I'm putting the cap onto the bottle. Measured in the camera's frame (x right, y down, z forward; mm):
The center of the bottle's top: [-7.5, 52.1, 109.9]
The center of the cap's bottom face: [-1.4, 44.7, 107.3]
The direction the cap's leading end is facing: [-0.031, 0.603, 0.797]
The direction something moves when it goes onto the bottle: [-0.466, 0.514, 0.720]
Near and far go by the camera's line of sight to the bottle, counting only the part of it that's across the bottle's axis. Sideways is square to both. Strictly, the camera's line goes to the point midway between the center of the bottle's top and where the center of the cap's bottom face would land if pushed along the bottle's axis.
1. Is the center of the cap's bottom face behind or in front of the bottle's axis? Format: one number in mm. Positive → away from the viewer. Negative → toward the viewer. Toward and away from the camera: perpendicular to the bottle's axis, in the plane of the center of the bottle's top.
4.1
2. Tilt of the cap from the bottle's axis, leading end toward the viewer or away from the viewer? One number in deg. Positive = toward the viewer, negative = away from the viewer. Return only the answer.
-23.2
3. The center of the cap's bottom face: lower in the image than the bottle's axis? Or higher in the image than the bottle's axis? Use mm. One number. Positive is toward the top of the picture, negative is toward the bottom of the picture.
3.1
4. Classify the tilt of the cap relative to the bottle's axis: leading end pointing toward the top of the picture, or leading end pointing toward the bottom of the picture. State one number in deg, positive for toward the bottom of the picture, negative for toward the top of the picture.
12.2
